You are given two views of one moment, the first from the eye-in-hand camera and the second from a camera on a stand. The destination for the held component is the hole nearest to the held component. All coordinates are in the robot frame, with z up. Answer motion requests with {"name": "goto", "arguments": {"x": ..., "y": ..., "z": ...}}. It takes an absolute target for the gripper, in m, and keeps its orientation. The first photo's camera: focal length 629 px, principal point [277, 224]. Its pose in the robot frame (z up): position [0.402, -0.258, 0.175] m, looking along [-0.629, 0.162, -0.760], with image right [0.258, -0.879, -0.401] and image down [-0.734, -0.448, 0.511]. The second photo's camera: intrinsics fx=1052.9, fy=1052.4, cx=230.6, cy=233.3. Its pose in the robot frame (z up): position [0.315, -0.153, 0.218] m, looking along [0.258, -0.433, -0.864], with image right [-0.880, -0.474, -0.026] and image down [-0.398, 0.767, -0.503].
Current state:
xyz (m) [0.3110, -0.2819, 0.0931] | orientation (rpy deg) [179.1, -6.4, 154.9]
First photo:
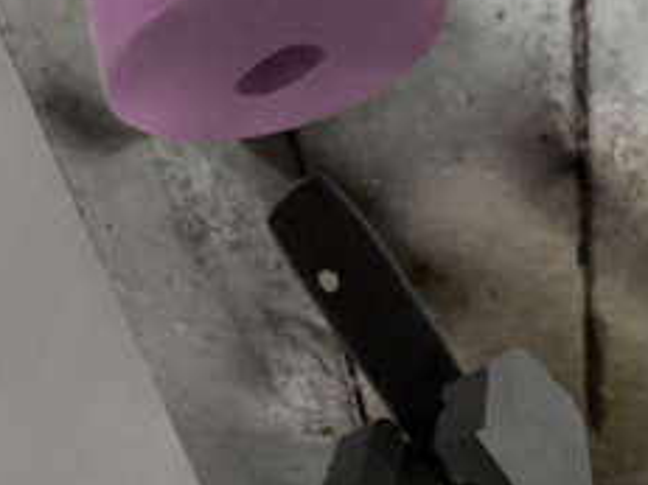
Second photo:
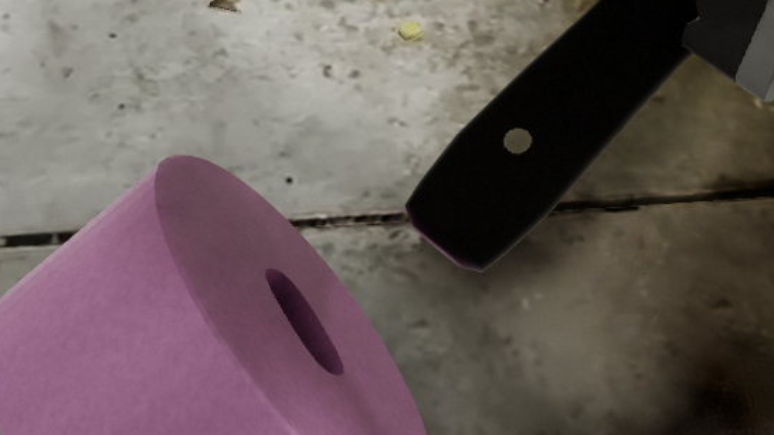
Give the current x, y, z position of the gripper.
[0.3110, -0.2819, 0.0931]
